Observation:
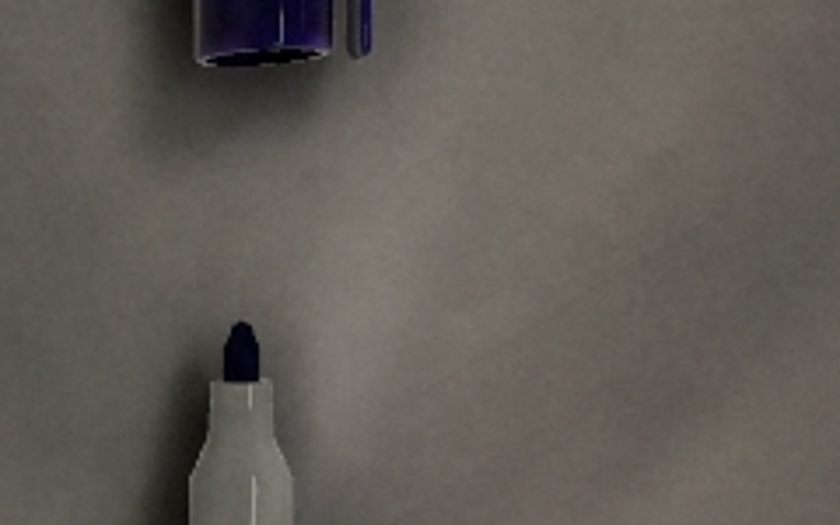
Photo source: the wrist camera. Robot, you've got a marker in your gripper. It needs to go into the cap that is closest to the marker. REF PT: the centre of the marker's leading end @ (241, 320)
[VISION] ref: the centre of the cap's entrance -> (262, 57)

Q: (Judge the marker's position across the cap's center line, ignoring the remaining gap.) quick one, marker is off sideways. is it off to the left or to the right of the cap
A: to the left

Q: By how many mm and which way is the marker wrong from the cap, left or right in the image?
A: 1.8 mm left

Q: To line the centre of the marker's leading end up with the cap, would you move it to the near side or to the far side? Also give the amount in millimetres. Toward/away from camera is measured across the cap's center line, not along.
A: Unclear from this view: probably between 10.0 mm to the near side and 3.0 mm to the far side. A closer look or another angle would help.

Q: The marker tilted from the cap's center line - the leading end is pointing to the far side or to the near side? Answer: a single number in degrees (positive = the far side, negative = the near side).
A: 1

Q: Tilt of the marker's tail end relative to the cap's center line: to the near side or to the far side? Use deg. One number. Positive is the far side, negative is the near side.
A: -1
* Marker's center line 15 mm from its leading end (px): (240, 441)
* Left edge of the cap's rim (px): (204, 61)
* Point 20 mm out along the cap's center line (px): (258, 231)
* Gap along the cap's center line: 30.6 mm
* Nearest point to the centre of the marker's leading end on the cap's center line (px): (256, 319)
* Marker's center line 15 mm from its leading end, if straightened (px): (239, 441)
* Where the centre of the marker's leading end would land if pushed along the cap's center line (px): (246, 57)
